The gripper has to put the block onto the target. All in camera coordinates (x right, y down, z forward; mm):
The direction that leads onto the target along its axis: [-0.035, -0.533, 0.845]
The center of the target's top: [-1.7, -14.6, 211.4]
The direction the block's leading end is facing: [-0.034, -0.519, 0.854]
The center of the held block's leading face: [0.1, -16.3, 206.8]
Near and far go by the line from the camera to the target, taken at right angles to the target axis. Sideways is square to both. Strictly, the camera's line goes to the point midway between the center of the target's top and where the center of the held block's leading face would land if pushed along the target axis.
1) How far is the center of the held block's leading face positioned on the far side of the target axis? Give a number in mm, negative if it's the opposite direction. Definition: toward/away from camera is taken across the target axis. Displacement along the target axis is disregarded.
-3.8
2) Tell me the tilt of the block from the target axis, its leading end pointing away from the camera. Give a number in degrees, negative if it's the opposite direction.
0.9
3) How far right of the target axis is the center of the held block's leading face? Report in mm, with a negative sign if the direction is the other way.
1.9
